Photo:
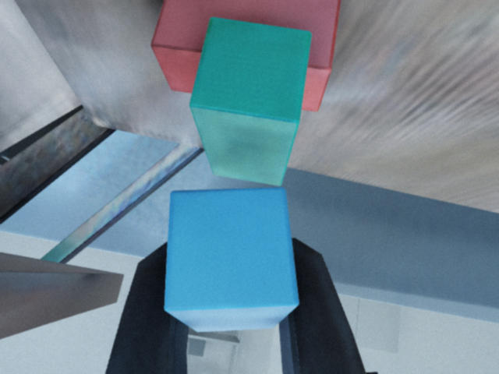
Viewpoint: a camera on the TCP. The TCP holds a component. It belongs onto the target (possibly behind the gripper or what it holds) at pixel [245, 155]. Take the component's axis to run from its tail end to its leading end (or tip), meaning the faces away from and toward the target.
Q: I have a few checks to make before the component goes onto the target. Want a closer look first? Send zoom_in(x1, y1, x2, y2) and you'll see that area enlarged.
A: zoom_in(80, 60, 390, 370)
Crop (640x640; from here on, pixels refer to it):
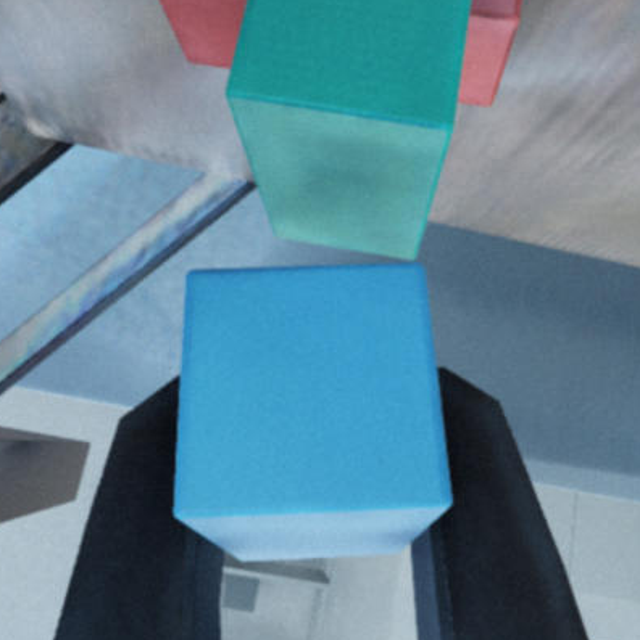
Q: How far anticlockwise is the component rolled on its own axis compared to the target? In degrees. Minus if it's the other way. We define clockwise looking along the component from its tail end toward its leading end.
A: -1
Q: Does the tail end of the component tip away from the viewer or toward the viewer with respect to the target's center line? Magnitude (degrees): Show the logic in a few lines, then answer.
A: If it were straight, the component would be seen about 82° from end-on
It's seen about 70° from end-on
Its tail end leans 82 - 70 = 12° toward the viewer, so its leading end points away from the viewer
Answer: toward, 12°
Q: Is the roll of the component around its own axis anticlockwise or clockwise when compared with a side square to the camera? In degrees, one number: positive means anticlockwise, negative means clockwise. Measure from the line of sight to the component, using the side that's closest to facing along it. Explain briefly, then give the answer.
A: Across its leading end, its midline runs from (219, 352) to (402, 345)
Square to the camera, that would run from (219, 351) to (402, 346)
So it's rolled about 1° anticlockwise
Answer: 1
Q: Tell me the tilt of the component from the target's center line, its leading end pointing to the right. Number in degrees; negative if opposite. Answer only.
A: -12
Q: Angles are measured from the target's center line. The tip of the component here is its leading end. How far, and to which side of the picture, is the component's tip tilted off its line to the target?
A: 12° to the left
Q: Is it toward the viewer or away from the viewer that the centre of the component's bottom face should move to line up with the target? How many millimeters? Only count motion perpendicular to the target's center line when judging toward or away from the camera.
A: away, 0.2 mm
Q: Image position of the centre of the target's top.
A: (341, 197)
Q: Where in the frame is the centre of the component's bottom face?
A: (311, 348)
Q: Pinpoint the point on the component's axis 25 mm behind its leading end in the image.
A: (315, 519)
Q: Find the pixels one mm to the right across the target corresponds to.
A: 6.1
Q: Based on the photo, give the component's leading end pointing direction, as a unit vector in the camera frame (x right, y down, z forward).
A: [-0.05, -0.89, 0.44]
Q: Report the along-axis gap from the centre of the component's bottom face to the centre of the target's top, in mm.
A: 25.5 mm
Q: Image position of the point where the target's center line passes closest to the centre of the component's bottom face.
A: (312, 349)
